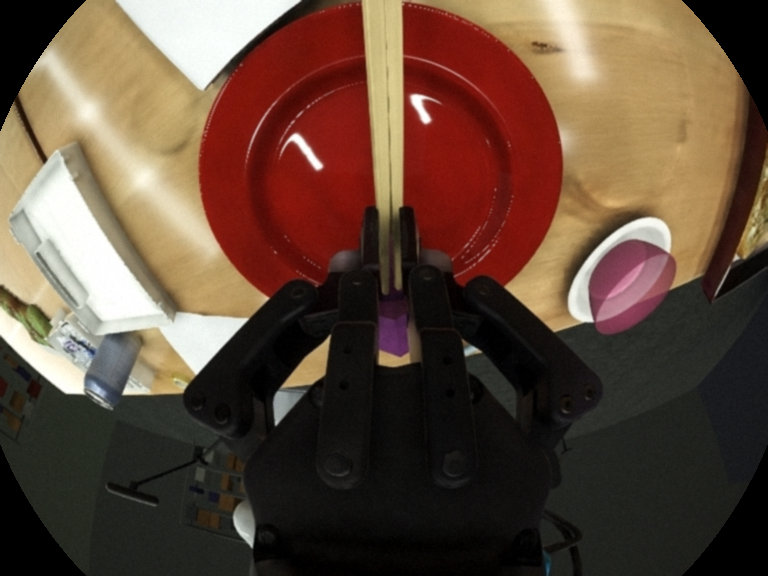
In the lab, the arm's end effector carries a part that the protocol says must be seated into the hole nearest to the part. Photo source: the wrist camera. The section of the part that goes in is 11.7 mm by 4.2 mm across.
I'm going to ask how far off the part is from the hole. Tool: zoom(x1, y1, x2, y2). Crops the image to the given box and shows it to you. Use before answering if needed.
zoom(340, 210, 440, 310)
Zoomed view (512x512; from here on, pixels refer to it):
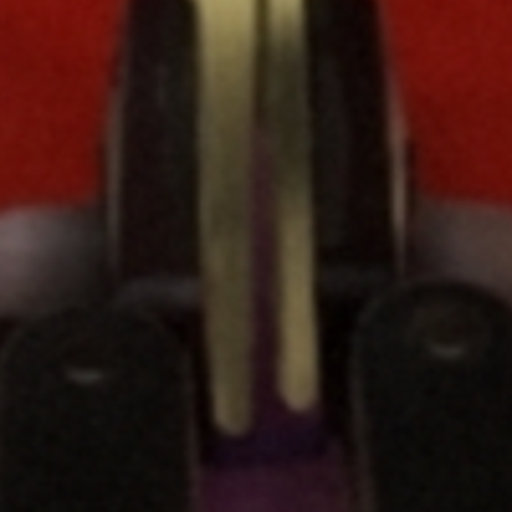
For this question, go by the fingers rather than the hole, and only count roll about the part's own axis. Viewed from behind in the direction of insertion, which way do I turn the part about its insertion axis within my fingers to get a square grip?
Clockwise
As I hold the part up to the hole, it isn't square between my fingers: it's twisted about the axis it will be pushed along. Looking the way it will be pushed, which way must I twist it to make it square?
Clockwise
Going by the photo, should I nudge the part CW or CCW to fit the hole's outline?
Nudge it 23° CW.
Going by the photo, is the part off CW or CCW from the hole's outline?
It's off 23° CCW.
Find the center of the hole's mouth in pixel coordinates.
[267, 445]
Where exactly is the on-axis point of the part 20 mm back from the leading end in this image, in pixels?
[262, 267]
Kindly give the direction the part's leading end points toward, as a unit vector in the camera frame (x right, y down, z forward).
[0.04, 0.70, 0.72]
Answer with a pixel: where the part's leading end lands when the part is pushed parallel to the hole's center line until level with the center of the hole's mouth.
[269, 432]
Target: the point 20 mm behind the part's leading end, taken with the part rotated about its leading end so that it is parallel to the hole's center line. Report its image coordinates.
[242, 266]
